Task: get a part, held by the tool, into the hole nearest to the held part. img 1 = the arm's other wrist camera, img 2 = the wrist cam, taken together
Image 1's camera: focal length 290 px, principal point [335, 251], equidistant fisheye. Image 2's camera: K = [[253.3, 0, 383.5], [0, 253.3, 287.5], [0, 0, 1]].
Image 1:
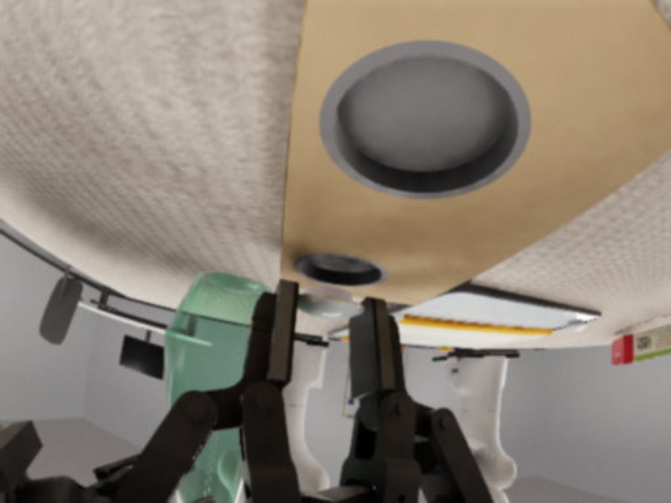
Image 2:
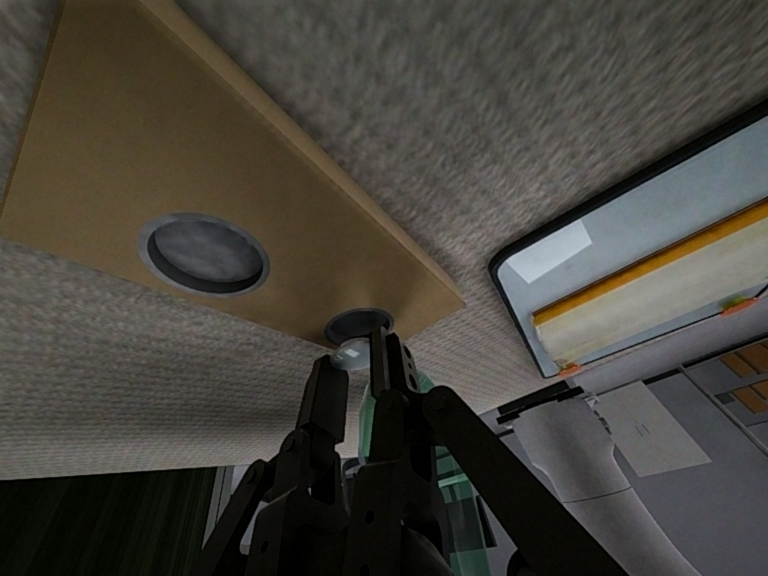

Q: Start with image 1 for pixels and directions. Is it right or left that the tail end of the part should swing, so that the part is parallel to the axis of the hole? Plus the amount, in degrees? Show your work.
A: Leading end at [328, 292]
10 mm back along its center line: [325, 316]
If it were straight, that would be at [325, 316]
The difference has a component of 0.2 px left
At about 2.58 px/mm, that's 0.2 / 2.58 = 0.1 mm
Its tail end leans asin(0.1 / 10) = 1° that way, so its leading end points right
Answer: 1 degree right
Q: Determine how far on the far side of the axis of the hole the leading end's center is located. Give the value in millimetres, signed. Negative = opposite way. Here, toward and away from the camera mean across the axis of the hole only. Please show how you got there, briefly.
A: Image 1: leading end at [328, 292], hole at [340, 272]
Image 2: leading end at [356, 346], hole at [360, 329]
Let g be the gap along the axis, d the offset away from image 1's camera, and s the offset to the right in image 1
s ≈ -3.7 mm
In image 1 it looks 8.2 mm out along the axis: 0.94 g + 0.33 d + 0.01 s = 8.2
In image 2 it looks -3.2 mm across the axis (right is positive): 0.73 d + 0.68 s = -3.2
Solving: g = 9.1 mm, d = -0.9 mm
Answer: -0.9
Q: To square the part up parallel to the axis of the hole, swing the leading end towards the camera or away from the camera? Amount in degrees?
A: 2 degrees away
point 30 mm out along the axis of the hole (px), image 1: [331, 345]
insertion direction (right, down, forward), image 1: [0.11, -0.91, 0.40]
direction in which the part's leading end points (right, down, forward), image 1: [0.12, -0.92, 0.37]
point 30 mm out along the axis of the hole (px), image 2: [368, 381]
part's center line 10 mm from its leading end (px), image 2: [359, 364]
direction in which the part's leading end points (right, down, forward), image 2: [-0.22, -0.75, 0.63]
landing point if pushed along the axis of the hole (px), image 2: [354, 332]
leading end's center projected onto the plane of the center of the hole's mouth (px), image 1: [331, 270]
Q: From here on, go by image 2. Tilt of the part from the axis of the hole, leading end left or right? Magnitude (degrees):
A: 1 degree left
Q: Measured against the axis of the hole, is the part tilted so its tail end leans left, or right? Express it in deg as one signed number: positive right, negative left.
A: 1
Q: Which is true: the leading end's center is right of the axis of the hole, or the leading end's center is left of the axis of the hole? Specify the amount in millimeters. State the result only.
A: 3.1 mm left
